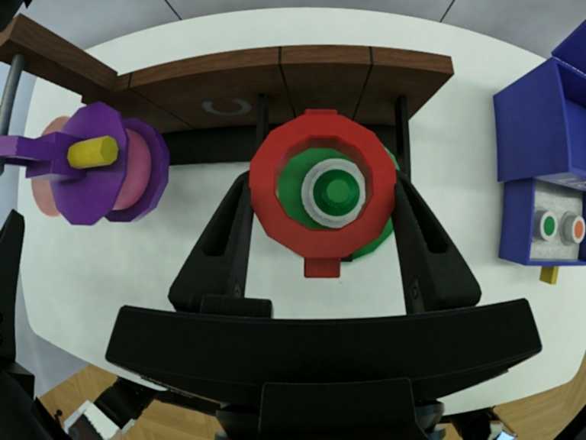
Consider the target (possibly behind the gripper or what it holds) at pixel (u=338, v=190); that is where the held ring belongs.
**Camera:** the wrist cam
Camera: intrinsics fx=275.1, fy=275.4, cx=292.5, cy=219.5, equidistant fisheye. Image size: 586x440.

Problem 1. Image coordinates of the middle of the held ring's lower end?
(321, 189)

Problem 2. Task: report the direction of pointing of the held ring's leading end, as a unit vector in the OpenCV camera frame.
[0.04, 0.13, 0.99]

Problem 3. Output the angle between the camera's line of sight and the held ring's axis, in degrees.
15°

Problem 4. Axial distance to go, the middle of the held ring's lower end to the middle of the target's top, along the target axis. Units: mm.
Unclear from nearly end-on: about 39 to 57 mm. A look from the side would help.

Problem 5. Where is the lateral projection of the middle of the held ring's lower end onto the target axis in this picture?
(344, 184)

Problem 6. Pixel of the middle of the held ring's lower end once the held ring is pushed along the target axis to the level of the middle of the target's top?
(321, 194)

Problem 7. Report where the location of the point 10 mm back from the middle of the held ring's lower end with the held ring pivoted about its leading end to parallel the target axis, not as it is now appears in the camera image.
(322, 187)

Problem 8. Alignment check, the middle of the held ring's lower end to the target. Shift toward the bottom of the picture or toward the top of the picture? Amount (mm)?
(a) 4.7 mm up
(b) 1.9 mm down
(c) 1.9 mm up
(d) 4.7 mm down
c

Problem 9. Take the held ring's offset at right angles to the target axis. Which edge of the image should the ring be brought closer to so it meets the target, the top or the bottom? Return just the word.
top

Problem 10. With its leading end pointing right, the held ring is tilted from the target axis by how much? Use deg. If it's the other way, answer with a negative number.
-3

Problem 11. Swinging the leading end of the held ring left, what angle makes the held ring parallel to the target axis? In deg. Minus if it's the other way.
-3

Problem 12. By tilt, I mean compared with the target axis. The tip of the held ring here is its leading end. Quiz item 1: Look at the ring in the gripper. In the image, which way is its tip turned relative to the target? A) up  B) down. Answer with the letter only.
B

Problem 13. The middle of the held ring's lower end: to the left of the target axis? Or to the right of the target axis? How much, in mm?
left, 10.4 mm

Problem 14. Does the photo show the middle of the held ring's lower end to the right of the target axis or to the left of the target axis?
left
